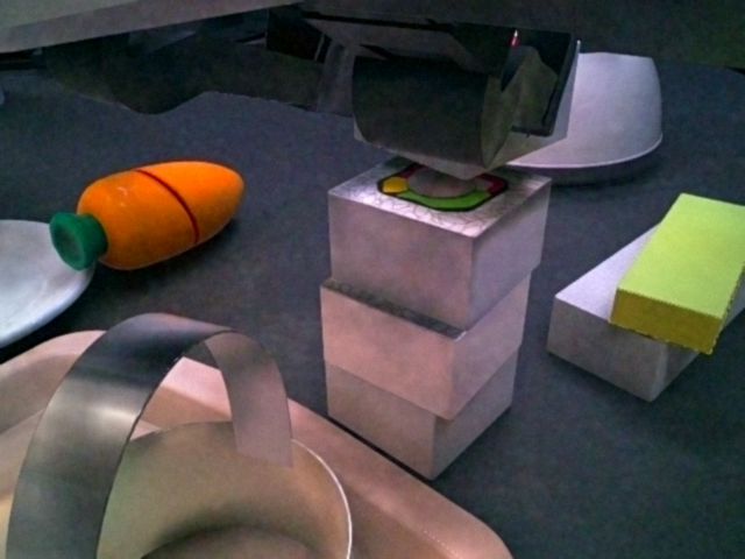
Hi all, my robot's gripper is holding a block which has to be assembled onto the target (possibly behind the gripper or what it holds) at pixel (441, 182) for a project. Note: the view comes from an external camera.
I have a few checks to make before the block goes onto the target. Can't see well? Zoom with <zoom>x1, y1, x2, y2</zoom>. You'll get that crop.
<zoom>130, 0, 580, 450</zoom>
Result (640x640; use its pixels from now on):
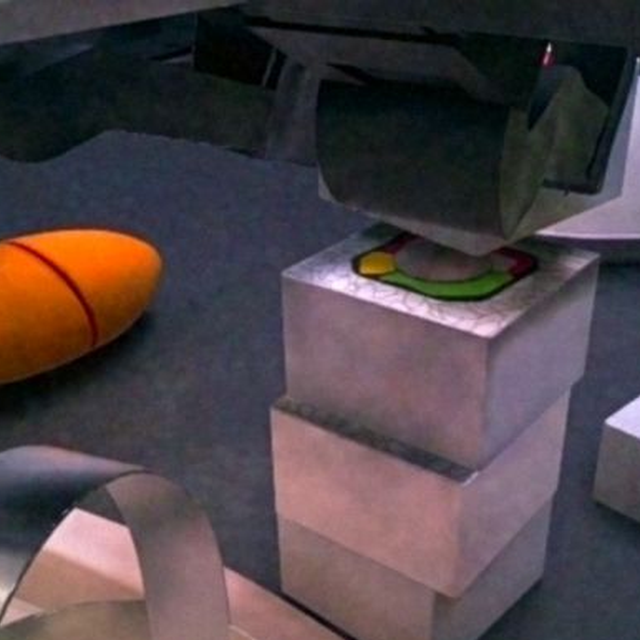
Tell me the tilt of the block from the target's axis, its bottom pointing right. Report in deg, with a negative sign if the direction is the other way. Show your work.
Bottom at [468, 199]
10 mm back along its center line: [472, 142]
If it were straight, that would be at [472, 142]
The difference has a component of 0.3 px left
At about 6.03 px/mm, that's 0.3 / 6.03 = 0.0 mm
Its rear end leans asin(0.0 / 10) = 0° that way
Answer: 0
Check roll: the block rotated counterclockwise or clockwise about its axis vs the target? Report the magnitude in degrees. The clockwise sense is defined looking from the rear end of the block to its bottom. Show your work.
Across its bottom, its midline runs from [394, 174] to [555, 228]
Matched to the target, that would run from [381, 179] to [566, 222]
So it's rolled about 11° clockwise
Answer: clockwise, 11°
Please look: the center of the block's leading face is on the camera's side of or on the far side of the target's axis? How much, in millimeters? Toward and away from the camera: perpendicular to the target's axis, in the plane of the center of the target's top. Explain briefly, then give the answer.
Bottom at [468, 199], target at [443, 259]
Gap along the axis ≈ 3.7 mm
Pushed straight on, it lands at [467, 220]
Its miss has a component of 40.1 px away from the camera
Scale that way ≈ 2.26 px/mm
Offset = 40.1 / 2.26 = 17.7 mm
Answer: far side, 17.7 mm
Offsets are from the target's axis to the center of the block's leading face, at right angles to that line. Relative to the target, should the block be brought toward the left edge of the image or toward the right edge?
It should be brought toward the left edge.
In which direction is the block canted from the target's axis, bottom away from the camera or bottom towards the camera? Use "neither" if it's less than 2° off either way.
neither
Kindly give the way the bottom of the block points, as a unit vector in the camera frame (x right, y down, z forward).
[0.02, 0.85, 0.53]
